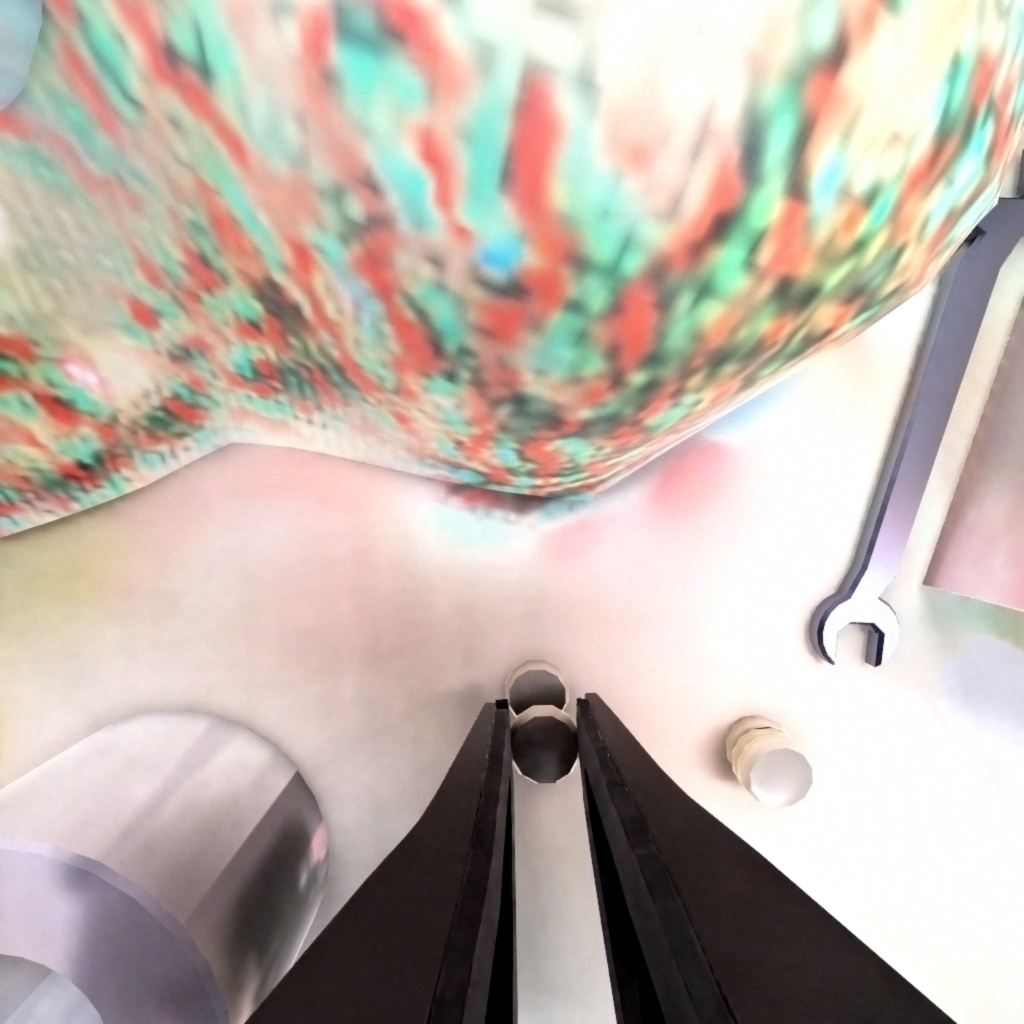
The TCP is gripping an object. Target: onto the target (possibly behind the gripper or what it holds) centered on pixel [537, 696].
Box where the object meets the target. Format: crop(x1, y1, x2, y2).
crop(410, 630, 600, 820)
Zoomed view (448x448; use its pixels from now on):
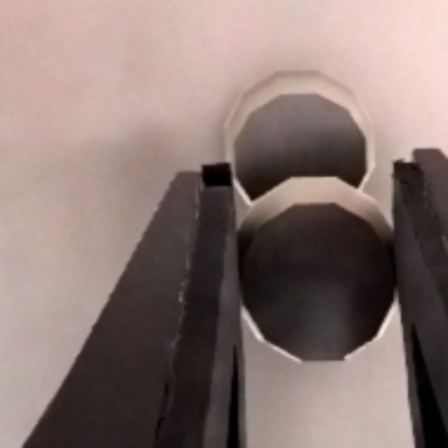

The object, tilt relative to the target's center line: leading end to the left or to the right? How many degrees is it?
1 deg right

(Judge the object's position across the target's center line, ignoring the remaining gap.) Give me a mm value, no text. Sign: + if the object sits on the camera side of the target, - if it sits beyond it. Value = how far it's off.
-5

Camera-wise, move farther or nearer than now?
Nearer

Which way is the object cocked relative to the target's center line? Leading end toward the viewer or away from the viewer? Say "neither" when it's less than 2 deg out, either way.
away

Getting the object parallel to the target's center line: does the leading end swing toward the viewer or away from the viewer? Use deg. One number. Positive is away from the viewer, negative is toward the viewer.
-8
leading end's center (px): (315, 257)
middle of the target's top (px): (300, 157)
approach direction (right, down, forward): [0.00, -0.08, 1.00]
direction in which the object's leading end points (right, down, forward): [0.03, 0.07, 1.00]
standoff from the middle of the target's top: 9 mm
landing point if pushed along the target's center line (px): (309, 206)
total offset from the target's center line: 5 mm
